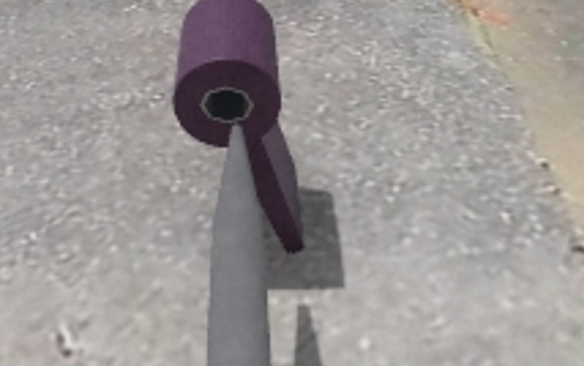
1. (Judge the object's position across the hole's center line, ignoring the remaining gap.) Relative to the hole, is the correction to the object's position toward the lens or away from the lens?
Toward the lens
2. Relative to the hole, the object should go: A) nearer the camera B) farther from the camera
A
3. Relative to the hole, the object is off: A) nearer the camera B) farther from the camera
B
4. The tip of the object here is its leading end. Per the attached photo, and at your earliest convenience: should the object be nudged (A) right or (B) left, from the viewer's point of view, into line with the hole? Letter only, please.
B
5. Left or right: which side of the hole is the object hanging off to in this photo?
right
